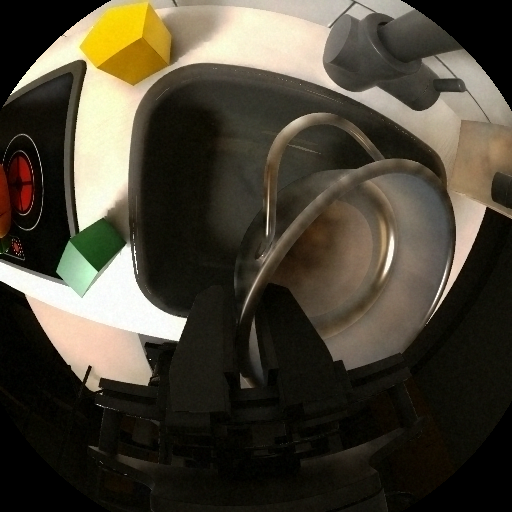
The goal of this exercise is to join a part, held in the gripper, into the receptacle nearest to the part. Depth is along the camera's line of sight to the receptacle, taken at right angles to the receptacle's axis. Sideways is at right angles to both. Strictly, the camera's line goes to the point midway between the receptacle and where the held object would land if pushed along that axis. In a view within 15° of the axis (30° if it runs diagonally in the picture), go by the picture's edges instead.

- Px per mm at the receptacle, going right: 1.6
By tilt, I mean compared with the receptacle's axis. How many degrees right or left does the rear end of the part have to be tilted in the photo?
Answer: 10° left.
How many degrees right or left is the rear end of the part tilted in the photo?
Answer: 10° right.
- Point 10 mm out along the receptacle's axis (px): (318, 239)
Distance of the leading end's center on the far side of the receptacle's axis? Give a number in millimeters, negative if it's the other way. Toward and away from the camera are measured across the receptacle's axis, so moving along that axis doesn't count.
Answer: 13.8
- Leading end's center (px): (324, 265)
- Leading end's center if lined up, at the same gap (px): (321, 243)
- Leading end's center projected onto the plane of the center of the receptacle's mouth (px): (316, 253)
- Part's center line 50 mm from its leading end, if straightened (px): (362, 325)
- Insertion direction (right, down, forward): [-0.07, -0.48, 0.88]
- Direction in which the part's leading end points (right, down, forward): [-0.22, -0.38, 0.90]
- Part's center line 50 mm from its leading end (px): (379, 313)
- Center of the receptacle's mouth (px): (313, 232)
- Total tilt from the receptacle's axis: 10°
